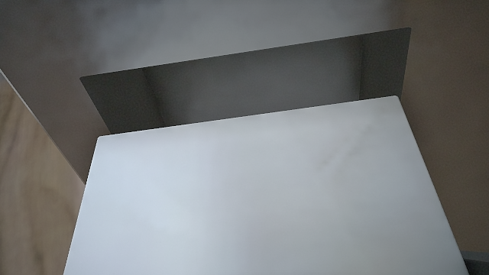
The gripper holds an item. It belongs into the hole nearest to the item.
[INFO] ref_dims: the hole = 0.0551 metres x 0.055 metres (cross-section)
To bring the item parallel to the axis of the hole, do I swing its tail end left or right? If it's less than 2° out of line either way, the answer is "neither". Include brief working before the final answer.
Leading end at (261, 198)
10 mm back along its center line: (265, 239)
If it were straight, that would be at (265, 239)
The difference has a component of 0.3 px left
At about 4.9 px/mm, that's 0.3 / 4.9 = 0.1 mm
Its tail end leans asin(0.1 / 10) = 1° that way, so its leading end points right
=> neither
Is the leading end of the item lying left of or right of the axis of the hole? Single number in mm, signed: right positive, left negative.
-0.5
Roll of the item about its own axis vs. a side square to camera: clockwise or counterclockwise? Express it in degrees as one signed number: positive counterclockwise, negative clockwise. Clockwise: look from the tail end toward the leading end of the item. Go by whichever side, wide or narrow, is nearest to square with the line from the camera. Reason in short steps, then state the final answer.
Across its leading end, its midline runs from (145, 212) to (384, 183)
Square to the camera, that would run from (142, 207) to (383, 189)
So it's rolled about 5° counterclockwise
=> +5
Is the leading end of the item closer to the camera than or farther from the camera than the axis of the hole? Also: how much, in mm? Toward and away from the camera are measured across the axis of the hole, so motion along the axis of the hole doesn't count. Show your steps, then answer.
Leading end at (261, 198), hole at (260, 157)
Gap along the axis ≈ 4.1 mm
Pushed straight in, it lands at (260, 183)
Its miss has a component of 25.6 px farther from the camera
Scale that way ≈ 2.78 px/mm
Offset = 25.6 / 2.78 = 9.2 mm
=> farther, 9.2 mm
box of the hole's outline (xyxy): [78, 26, 412, 235]
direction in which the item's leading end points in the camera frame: [-0.04, -0.75, 0.66]
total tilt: 0°
